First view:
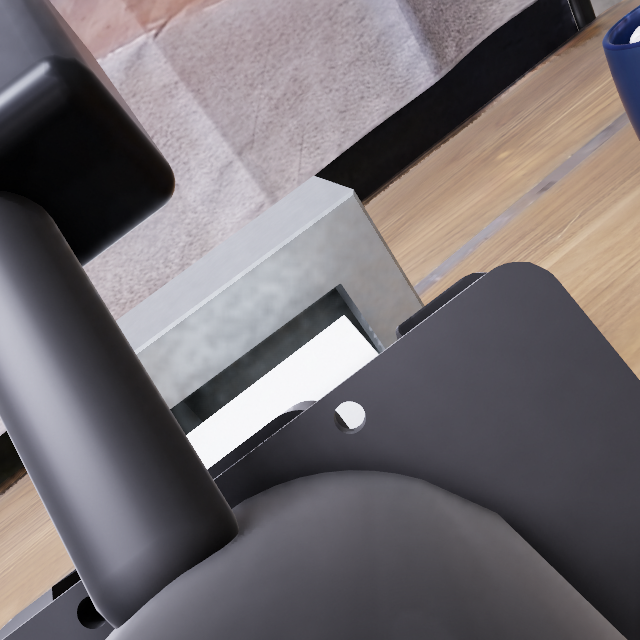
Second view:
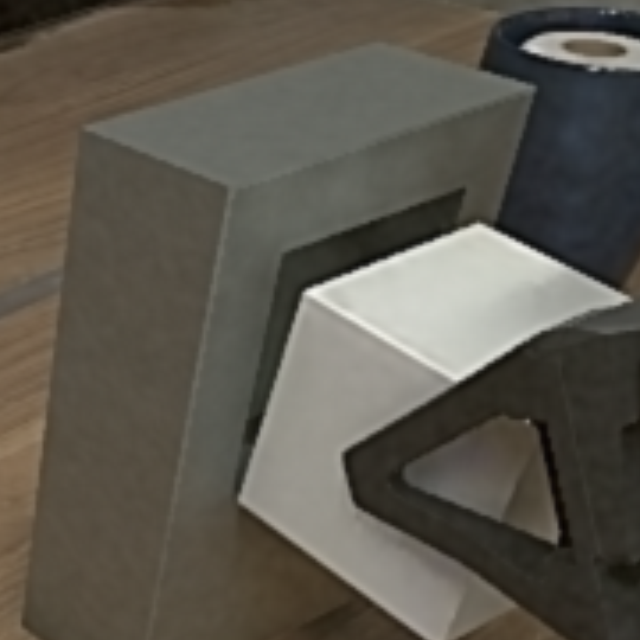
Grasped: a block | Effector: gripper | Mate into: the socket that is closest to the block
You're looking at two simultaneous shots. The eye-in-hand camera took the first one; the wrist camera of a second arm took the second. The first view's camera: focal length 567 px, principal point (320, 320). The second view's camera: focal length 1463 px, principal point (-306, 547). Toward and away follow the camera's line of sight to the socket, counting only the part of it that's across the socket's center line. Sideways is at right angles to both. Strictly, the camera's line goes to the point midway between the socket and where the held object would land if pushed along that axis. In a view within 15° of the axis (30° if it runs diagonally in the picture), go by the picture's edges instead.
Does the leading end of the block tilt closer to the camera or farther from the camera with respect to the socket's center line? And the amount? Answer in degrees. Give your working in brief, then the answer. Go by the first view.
If it were straight, the block would be seen about 34° from end-on
It's seen about 40° from end-on
Its back end leans 40 - 34 = 6° farther from the camera, so its leading end points closer to the camera
Answer: closer, 6°
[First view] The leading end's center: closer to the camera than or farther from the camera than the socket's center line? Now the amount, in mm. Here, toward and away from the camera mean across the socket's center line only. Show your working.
The first view: leading end at (317, 438), socket at (313, 421)
The second view: leading end at (354, 365), socket at (346, 345)
Let g be the gap along the axis, d the offset away from the first view's camera, and s the offset to the right in the first view
s ≈ -1.4 mm
In the first view it looks 5.6 mm out along the axis: 0.54 g + 0.84 d + 0.01 s = 5.6
In the second view it looks 4.4 mm out along the axis: 0.87 g + 0.17 d + 0.46 s = 4.4
Solving: g = 5.1 mm, d = 3.4 mm
Answer: farther, 3.4 mm
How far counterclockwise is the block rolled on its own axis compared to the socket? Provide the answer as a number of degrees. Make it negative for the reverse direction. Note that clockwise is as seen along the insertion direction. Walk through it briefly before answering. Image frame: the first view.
Across its leading end, its midline runs from (241, 496) to (392, 381)
Matched to the socket, that would run from (240, 495) to (393, 382)
So it's rolled about 1° counterclockwise
Answer: 1
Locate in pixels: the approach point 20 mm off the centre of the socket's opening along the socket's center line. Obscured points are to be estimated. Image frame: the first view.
(329, 453)
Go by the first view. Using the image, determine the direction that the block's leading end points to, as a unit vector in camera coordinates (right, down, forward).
[-0.31, -0.40, 0.86]
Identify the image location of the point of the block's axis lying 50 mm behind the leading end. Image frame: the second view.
(521, 467)
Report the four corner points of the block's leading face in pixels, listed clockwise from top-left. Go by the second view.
(302, 290), (479, 221), (398, 428), (236, 501)
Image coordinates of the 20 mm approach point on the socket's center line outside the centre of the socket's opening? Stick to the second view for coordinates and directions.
(412, 375)
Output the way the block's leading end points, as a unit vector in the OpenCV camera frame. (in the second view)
[-0.51, -0.57, 0.65]
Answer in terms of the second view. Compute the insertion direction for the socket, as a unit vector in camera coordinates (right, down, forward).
[-0.52, -0.48, 0.70]
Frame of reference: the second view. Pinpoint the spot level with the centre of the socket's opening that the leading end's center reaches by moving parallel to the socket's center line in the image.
(338, 357)
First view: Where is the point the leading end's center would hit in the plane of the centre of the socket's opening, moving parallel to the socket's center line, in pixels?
(313, 431)
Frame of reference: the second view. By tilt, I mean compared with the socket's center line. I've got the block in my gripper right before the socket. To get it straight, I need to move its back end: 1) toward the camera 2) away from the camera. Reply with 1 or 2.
1
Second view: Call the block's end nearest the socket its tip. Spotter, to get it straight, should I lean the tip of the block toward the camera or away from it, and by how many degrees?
Away from the camera, 2°
